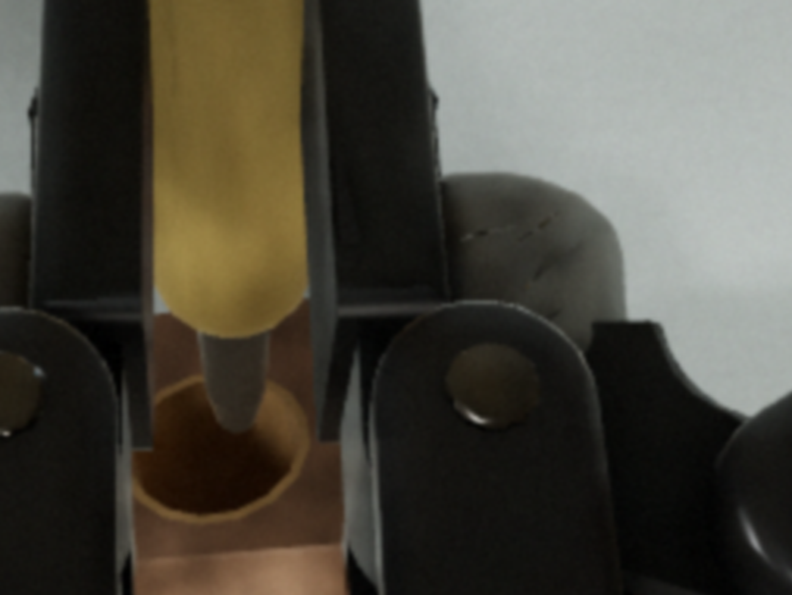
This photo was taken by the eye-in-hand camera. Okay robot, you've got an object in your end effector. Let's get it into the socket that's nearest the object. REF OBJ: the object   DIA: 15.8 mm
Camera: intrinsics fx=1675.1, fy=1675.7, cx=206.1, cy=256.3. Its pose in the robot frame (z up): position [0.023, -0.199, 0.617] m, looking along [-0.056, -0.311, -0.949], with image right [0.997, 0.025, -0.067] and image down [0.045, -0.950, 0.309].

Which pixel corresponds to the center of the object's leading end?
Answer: [237, 419]
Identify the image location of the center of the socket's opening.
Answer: [214, 444]
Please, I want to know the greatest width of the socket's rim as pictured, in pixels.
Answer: 170 px
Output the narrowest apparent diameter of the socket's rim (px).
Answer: 131 px
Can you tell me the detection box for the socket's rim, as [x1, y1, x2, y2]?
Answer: [130, 377, 300, 515]
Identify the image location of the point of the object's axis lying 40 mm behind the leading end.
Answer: [226, 97]
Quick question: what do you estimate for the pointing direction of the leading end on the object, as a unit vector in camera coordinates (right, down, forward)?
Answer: [0.03, 0.70, 0.71]
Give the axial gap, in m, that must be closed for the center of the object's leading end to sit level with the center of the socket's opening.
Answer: 0.0055 m
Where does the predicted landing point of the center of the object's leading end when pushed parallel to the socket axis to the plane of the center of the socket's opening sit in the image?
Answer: [245, 454]
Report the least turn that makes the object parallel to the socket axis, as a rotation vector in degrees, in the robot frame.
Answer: [0, -4, 7]
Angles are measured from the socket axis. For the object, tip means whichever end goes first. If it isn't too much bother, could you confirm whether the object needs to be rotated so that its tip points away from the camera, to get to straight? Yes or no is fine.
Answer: No
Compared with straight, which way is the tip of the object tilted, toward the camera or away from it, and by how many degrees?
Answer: Away from the camera, 2°
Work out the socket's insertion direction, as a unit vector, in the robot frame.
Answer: [0.16, -0.88, -0.46]
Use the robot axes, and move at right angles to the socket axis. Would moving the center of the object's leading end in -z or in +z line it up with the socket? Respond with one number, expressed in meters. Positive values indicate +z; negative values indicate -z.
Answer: -0.0016
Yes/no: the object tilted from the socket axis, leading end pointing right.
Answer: No
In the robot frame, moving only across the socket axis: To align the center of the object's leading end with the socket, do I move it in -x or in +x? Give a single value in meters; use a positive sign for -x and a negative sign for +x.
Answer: 0.0032
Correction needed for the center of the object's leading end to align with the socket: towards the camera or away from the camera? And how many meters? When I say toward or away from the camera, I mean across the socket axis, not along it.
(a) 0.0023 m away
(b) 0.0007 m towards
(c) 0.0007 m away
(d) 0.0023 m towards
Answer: a
